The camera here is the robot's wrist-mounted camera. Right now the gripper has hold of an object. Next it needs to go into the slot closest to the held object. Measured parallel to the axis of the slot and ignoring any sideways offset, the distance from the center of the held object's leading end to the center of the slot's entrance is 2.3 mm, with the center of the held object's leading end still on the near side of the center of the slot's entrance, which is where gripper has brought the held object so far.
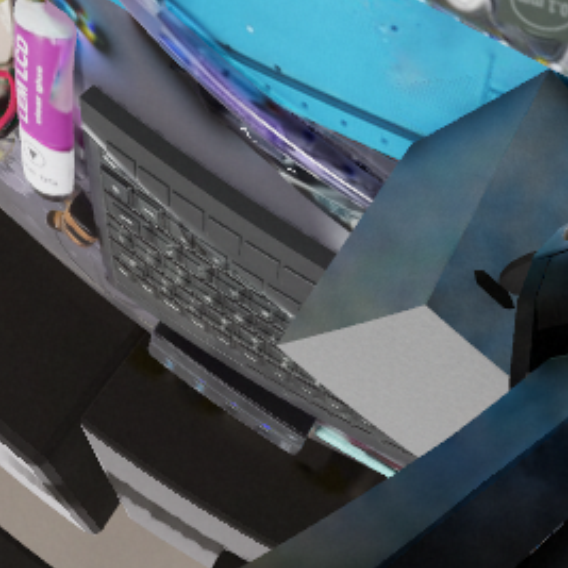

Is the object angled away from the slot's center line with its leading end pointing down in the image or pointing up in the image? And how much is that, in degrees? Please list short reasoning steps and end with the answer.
Leading end at x=506, y=284
10 mm back along its center line: x=540, y=274
If it were straight, that would be at x=540, y=273
The difference has a component of 0.6 px down in the image
At about 4.88 px/mm, that's 0.6 / 4.88 = 0.1 mm
Its tail end leans asin(0.1 / 10) = 1° that way, so its leading end points up in the image
Final answer: Up, 1°

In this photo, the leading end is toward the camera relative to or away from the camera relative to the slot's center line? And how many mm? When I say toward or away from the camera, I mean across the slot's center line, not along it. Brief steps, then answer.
Leading end at x=506, y=284, slot at x=494, y=289
Gap along the axis ≈ 2.3 mm
Pushed straight in, it lands at x=499, y=287
Its miss has a component of 5.5 px away from the camera
Scale that way ≈ 3.31 px/mm
Offset = 5.5 / 3.31 = 1.7 mm
Final answer: Away, 1.7 mm

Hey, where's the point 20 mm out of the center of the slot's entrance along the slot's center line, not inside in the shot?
x=563, y=267

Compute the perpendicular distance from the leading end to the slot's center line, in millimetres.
1.7 mm
